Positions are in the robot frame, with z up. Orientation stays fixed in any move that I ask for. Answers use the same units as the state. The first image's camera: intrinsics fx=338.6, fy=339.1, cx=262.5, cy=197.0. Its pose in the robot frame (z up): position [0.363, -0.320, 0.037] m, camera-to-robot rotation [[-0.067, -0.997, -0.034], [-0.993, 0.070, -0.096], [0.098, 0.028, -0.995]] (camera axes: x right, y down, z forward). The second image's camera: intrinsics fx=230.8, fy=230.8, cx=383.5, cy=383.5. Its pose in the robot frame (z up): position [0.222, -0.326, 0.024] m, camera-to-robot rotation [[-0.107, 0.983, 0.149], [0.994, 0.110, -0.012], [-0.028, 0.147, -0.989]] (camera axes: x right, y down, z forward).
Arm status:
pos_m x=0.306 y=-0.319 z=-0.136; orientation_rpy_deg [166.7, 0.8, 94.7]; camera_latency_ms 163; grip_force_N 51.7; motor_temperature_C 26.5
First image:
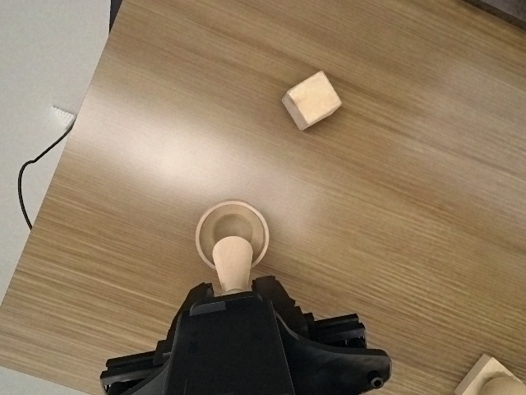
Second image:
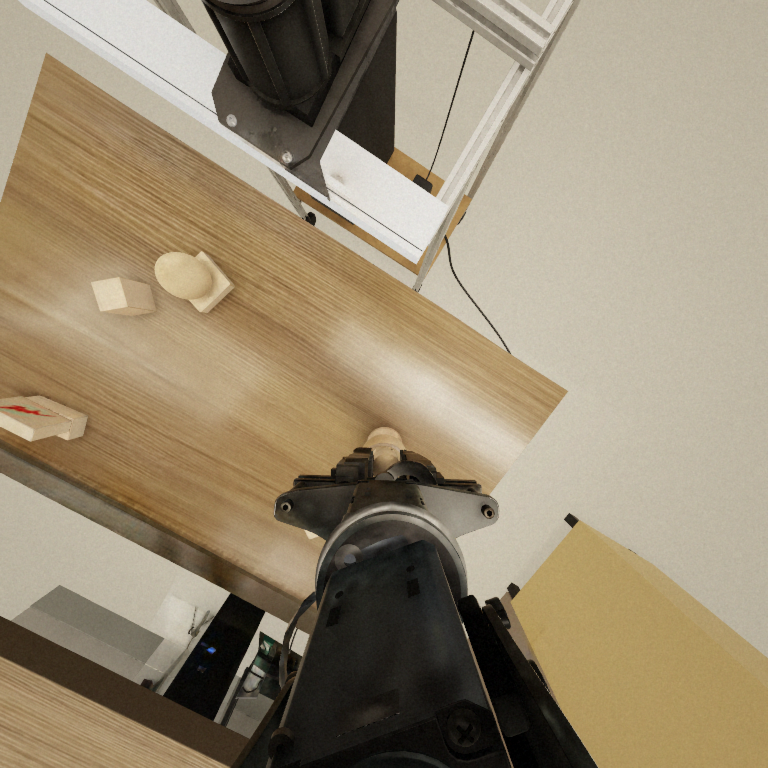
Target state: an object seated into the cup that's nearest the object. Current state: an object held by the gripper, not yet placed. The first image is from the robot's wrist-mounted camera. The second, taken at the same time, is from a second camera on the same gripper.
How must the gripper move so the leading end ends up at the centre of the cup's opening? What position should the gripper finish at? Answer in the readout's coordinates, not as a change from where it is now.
x=0.315 y=-0.320 z=-0.143

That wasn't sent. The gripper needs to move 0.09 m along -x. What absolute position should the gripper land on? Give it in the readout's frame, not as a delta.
x=0.216 y=-0.319 z=-0.136
